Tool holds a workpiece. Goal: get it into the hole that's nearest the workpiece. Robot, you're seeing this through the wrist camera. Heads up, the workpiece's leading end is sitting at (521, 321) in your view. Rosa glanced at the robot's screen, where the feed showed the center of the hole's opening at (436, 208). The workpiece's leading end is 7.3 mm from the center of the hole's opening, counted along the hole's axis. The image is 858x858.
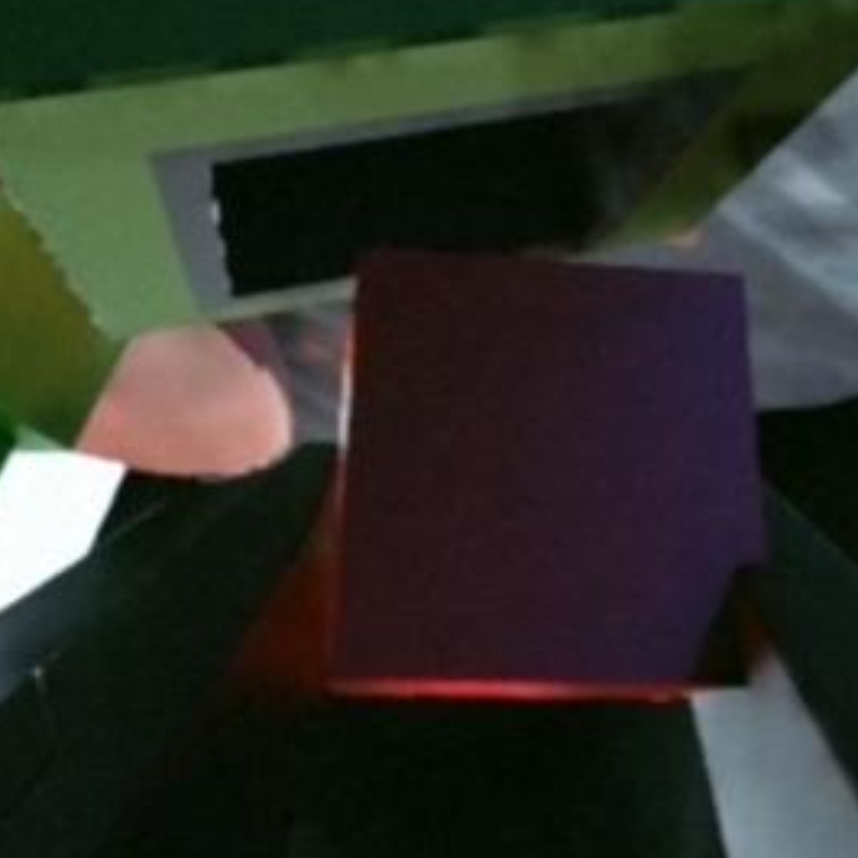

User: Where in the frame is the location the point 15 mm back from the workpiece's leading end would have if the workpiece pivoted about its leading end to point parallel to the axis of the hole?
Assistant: (562, 493)
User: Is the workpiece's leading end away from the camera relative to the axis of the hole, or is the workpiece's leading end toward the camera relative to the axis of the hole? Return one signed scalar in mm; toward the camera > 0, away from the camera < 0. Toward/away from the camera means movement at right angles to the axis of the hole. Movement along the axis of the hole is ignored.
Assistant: -15
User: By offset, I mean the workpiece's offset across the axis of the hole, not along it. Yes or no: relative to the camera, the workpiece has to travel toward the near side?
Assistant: Yes
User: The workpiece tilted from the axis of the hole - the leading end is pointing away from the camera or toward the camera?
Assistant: Away
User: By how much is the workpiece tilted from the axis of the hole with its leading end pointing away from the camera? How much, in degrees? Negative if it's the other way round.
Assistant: 8
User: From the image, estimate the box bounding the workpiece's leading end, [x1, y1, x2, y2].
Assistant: [343, 244, 744, 377]
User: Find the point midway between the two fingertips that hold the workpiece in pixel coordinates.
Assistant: (530, 471)
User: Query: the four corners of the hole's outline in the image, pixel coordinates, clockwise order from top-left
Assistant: (203, 164), (701, 88), (586, 236), (231, 299)
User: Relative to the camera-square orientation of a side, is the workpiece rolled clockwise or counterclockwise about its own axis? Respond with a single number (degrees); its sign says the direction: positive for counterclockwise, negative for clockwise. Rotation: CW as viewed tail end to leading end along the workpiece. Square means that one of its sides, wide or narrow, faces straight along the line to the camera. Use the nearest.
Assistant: -10
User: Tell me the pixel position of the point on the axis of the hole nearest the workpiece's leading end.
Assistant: (456, 298)
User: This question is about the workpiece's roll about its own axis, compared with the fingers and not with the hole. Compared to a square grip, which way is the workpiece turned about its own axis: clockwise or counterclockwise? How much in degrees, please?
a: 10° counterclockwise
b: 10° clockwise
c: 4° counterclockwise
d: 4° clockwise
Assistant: b
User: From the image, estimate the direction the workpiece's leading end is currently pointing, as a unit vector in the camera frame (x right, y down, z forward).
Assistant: [0.01, -0.91, 0.41]
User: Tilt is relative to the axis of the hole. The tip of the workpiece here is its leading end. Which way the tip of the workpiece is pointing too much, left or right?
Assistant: It points too much to the right.
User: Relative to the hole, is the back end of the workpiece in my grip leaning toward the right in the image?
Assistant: No
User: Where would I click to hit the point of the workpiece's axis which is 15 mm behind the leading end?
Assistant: (520, 495)
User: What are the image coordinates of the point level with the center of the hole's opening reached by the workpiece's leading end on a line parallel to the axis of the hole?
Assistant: (502, 243)
